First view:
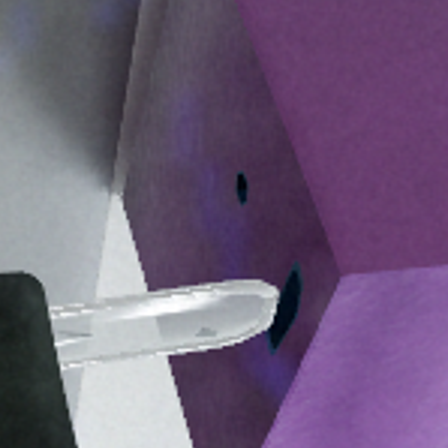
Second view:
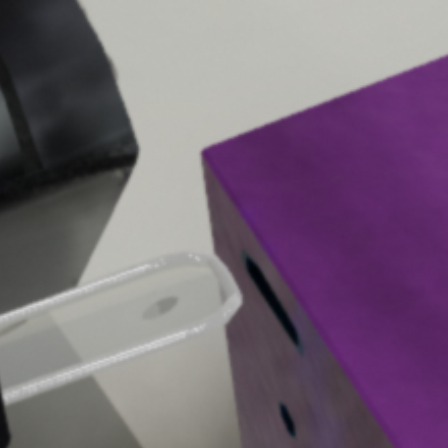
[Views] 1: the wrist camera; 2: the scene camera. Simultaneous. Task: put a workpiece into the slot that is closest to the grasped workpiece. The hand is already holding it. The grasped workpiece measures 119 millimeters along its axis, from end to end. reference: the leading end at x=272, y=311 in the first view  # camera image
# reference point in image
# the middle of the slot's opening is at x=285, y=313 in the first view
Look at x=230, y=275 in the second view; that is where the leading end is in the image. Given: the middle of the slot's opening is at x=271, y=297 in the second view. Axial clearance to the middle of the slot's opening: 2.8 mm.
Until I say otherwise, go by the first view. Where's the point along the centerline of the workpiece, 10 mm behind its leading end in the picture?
x=182, y=322
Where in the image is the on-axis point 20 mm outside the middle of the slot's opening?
x=105, y=332
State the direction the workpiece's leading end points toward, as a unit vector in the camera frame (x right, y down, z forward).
[0.97, -0.12, 0.22]
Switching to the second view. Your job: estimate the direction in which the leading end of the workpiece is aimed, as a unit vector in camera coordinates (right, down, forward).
[0.91, -0.33, 0.25]
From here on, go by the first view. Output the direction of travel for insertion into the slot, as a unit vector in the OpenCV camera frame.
[0.97, -0.11, 0.21]
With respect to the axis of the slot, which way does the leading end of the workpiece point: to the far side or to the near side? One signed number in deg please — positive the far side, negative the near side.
1
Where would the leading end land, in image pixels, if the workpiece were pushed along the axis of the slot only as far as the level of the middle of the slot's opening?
x=297, y=309
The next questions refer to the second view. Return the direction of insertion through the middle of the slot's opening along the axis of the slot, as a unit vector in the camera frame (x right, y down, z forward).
[0.91, -0.35, 0.24]
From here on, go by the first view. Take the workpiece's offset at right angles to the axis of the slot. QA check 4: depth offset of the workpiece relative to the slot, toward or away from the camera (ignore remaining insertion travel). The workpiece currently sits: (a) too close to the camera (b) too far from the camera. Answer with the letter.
a
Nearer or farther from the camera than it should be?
nearer
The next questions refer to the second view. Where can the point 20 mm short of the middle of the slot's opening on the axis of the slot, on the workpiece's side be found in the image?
x=81, y=372
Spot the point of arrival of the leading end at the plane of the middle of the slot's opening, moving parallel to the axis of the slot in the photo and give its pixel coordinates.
x=256, y=264
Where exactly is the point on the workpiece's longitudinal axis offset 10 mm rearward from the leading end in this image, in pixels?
x=134, y=310
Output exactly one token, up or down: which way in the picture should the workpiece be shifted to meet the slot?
down
